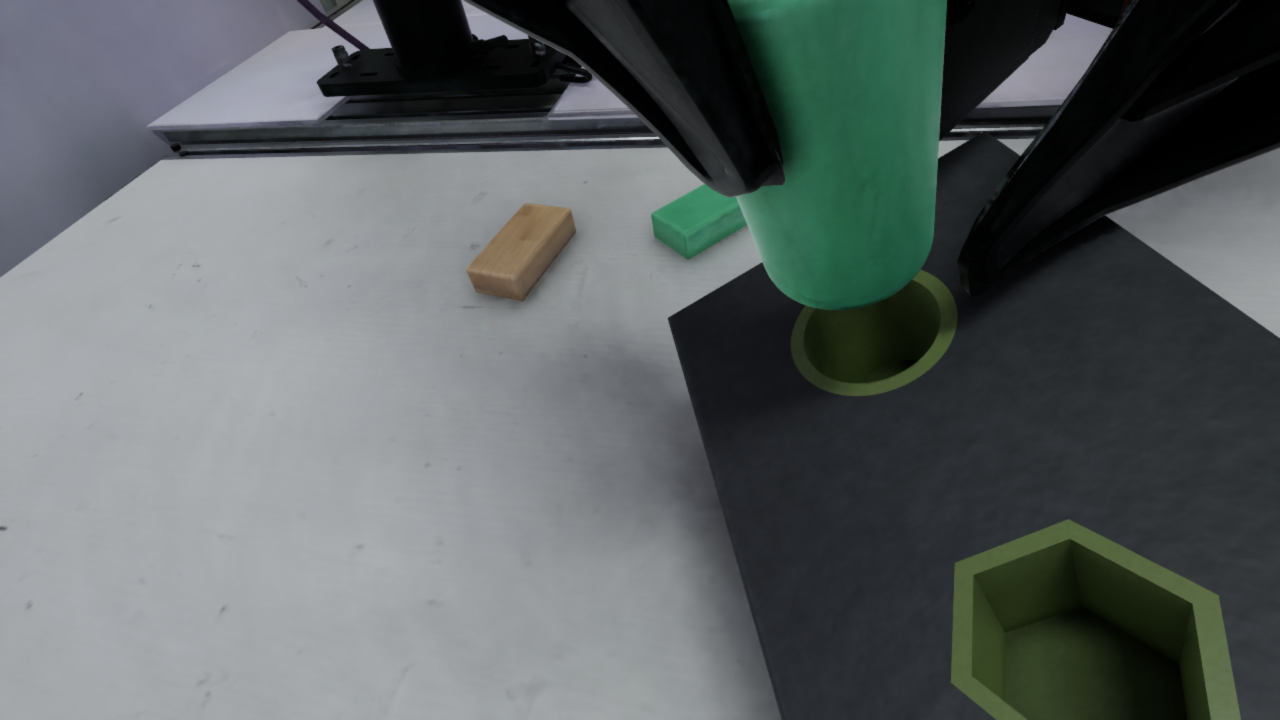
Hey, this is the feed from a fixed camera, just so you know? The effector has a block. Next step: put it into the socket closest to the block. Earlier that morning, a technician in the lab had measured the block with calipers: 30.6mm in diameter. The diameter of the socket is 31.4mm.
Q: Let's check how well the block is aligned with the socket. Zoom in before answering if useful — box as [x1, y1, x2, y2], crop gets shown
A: [510, 0, 1190, 680]
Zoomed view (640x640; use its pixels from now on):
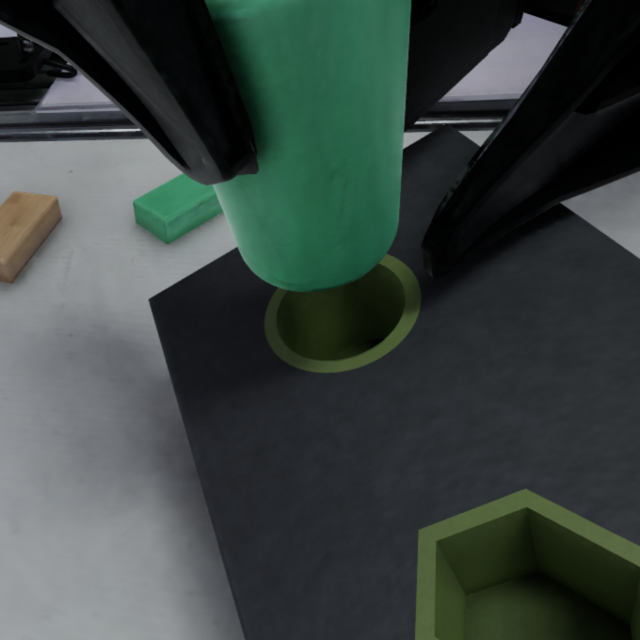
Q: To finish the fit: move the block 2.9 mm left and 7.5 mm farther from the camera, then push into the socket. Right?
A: No. Swing the block's back end 7.5° left and 15.8° farther from the camera, pivoting on its leading end. Then make that move, and push it straight in.
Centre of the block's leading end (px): [313, 227]
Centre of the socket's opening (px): [336, 307]
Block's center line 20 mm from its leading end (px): [302, 161]
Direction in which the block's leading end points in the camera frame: [0.39, 0.39, 0.84]
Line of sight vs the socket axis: 40.9°
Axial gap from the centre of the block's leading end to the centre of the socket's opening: 33.7 mm
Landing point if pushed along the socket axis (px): [358, 324]
